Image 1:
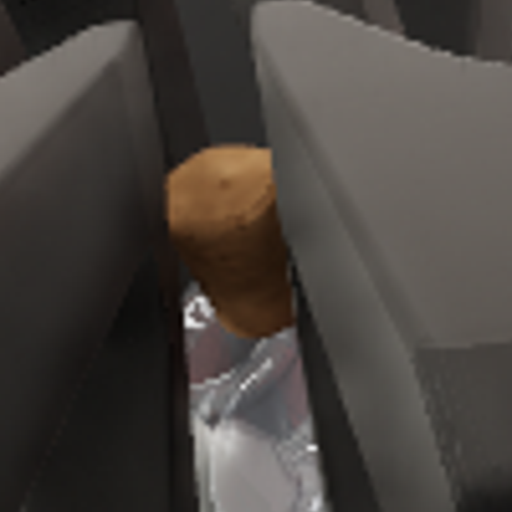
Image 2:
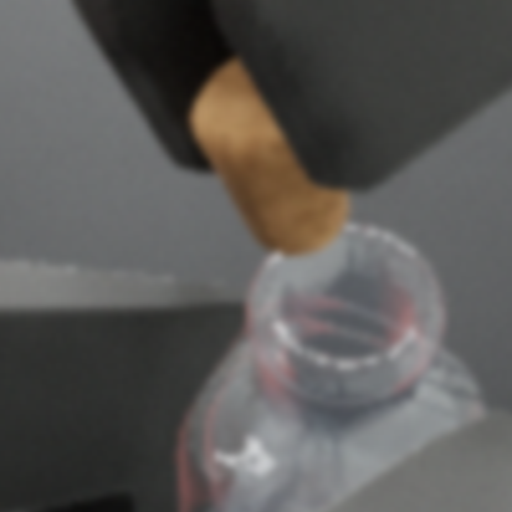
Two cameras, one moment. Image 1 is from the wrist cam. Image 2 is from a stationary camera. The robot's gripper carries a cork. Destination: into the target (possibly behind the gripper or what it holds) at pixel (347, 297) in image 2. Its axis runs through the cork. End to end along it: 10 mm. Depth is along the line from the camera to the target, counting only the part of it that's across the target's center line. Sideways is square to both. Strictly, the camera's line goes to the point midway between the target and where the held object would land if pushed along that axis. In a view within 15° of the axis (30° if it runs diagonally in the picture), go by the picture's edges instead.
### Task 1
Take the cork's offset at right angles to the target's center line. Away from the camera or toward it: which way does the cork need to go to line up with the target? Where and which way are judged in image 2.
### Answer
toward

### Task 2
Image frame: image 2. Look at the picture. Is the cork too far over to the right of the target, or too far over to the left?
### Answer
left

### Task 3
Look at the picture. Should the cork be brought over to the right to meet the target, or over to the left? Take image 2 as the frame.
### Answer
right

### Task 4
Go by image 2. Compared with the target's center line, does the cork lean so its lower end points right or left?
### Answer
right

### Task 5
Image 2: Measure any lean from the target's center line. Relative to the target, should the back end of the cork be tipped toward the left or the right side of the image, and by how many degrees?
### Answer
Toward the right side, 12 degrees

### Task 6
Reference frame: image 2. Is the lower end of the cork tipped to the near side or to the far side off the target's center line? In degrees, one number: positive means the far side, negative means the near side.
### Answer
-3
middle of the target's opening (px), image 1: (216, 330)
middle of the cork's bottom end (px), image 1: (268, 313)
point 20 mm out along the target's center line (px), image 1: (31, 105)
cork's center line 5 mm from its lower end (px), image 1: (242, 249)
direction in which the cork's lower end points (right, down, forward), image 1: [0.31, 0.84, 0.45]
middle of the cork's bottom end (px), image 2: (301, 225)
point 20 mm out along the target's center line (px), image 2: (364, 12)
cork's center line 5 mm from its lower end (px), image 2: (283, 157)
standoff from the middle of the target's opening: 1.1 mm
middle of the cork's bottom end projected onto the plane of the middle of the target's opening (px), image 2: (300, 239)
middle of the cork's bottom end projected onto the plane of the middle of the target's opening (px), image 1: (278, 325)
